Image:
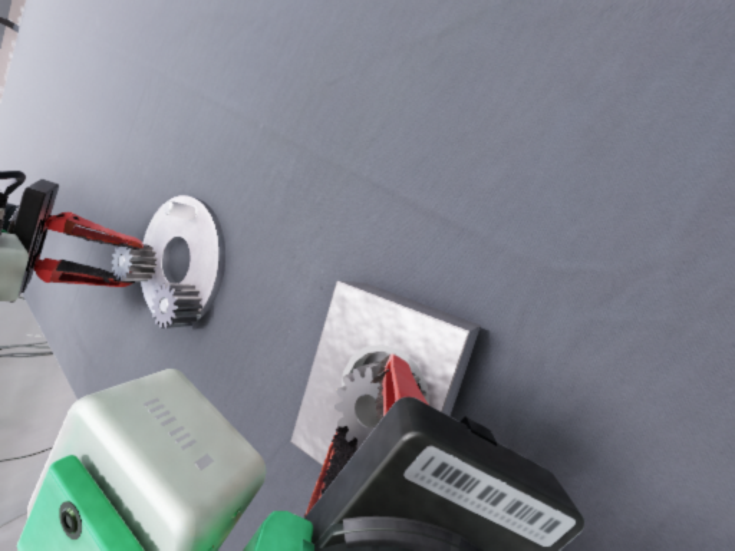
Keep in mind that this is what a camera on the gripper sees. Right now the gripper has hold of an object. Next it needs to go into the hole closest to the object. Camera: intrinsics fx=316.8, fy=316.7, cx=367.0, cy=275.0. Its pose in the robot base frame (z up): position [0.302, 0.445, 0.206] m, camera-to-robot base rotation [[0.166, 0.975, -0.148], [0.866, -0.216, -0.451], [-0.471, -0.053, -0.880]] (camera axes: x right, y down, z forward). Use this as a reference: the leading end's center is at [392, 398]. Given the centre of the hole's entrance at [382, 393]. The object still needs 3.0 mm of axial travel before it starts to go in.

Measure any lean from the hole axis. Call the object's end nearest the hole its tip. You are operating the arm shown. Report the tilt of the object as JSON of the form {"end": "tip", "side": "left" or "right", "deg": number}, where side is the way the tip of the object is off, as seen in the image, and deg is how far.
{"end": "tip", "side": "right", "deg": 5}

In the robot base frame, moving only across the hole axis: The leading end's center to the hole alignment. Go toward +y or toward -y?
-y

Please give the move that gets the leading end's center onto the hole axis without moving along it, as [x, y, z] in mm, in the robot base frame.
[-2.3, -7.7, 0.0]

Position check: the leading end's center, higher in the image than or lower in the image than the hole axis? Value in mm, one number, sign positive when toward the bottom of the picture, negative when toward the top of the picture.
0.8

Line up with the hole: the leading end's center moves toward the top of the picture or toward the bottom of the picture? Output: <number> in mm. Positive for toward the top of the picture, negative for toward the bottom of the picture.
0.8

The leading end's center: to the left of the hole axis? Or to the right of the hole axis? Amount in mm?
Right, 8.0 mm

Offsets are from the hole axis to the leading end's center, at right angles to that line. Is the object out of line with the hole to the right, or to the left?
right

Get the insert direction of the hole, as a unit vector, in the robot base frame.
[0.00, 0.00, -1.00]

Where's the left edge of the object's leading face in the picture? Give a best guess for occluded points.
[361, 392]

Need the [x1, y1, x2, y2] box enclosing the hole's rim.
[346, 351, 422, 437]

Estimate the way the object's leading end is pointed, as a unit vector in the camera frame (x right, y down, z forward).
[0.55, 0.08, 0.83]

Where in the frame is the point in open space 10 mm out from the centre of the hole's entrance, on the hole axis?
[374, 398]

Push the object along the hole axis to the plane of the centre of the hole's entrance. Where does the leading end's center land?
[394, 397]
